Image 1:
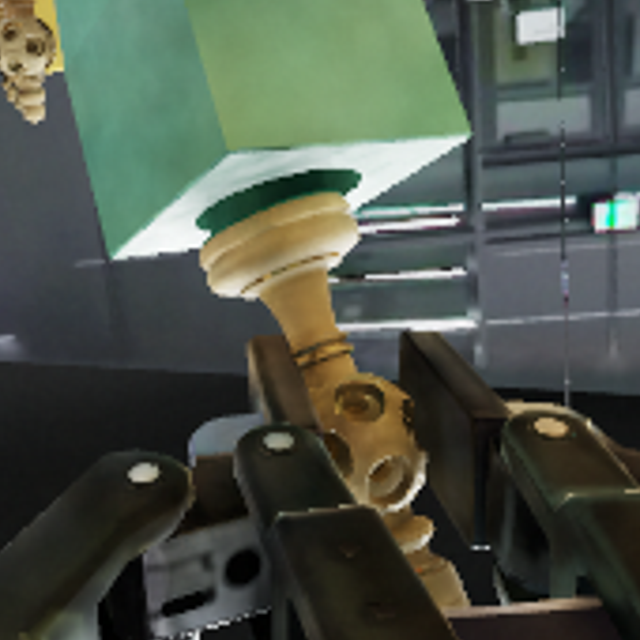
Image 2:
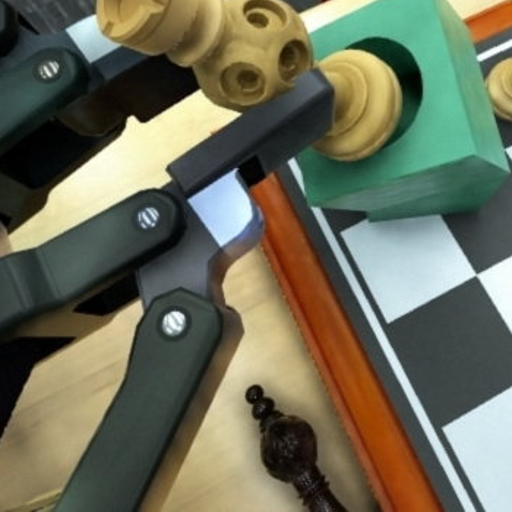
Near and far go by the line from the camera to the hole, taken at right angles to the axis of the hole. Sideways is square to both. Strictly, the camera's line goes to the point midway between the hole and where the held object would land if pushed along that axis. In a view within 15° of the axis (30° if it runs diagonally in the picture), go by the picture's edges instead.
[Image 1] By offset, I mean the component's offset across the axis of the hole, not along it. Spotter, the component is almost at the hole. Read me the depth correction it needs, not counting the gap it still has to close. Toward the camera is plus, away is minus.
-4.9 mm
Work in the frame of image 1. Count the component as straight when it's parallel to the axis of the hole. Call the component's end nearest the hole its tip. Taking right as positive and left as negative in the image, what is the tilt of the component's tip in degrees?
-4.3°
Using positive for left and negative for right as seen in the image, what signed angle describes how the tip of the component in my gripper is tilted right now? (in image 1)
4.3°
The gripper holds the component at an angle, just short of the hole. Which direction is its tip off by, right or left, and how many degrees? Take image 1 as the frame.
Left, 4.3 degrees
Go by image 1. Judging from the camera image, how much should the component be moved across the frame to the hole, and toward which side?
2.5 mm toward the right
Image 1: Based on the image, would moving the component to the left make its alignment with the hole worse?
Yes
